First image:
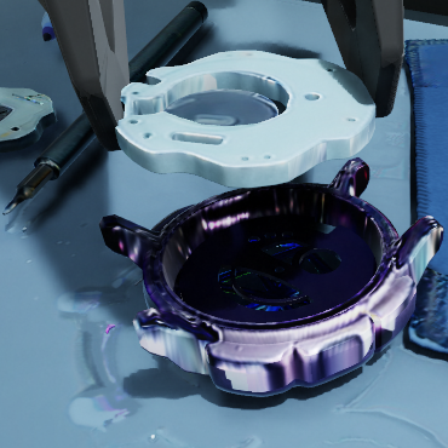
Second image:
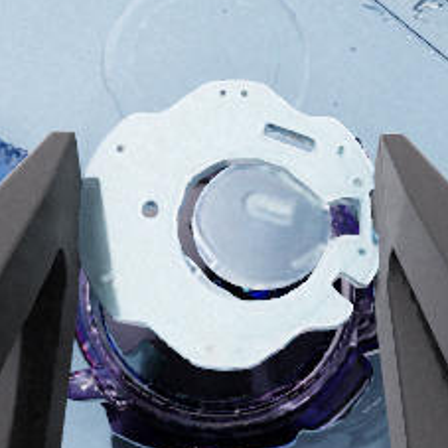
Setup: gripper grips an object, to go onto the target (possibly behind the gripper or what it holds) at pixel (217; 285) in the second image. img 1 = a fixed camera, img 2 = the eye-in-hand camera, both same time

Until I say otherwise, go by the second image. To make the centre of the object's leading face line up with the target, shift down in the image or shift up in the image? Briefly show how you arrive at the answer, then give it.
Lower end at (229, 224), target at (217, 285)
Gap along the axis ≈ 32.6 mm
Pushed straight on, it lands at (231, 273)
Its miss has a component of 12.3 px up in the image
Scale that way ≈ 5.84 px/mm
Offset = 12.3 / 5.84 = 2.1 mm
Final answer: down
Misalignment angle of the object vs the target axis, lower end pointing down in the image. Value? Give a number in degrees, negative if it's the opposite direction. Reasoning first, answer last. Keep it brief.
Lower end at (229, 224)
10 mm back along its center line: (226, 200)
If it were straight, that would be at (228, 203)
The difference has a component of 2.8 px up in the image
At about 7.9 px/mm, that's 2.8 / 7.9 = 0.4 mm
Its top leans asin(0.4 / 10) = 2° that way, so its lower end points down in the image
Final answer: +2
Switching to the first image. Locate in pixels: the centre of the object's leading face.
(249, 118)
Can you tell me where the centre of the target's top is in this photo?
(279, 269)
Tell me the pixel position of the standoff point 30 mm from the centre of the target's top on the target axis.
(263, 126)
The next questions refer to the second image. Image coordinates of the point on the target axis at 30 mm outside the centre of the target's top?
(211, 243)
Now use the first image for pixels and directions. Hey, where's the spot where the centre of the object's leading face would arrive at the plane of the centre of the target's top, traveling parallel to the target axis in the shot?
(269, 278)
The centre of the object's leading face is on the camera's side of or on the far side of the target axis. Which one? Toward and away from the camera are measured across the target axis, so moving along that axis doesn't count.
camera's side
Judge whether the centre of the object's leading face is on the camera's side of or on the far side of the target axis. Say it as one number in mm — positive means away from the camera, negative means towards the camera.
-2.2
